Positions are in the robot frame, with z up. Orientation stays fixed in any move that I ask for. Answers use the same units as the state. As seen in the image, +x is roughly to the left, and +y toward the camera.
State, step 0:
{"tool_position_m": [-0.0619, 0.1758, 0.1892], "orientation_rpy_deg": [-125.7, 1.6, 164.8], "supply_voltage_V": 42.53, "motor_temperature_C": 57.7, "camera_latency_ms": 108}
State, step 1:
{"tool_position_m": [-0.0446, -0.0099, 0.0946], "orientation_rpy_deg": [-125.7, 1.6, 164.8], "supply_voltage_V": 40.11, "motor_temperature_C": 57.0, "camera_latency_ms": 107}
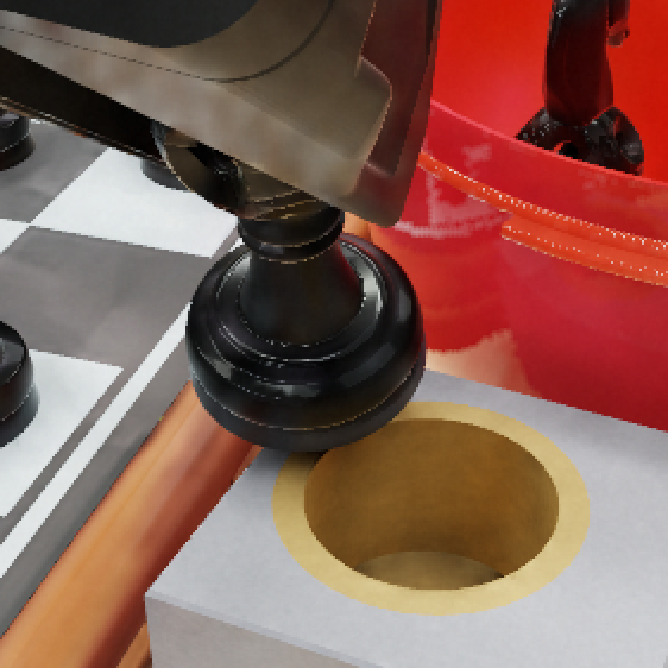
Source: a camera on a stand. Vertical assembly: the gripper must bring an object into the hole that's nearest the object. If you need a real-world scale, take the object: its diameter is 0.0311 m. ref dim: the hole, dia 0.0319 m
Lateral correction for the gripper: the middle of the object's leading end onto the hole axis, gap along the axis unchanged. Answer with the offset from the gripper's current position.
[-0.0189, 0.0151, 0.0000]

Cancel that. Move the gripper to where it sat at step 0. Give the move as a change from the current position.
[-0.0173, 0.1857, 0.0946]
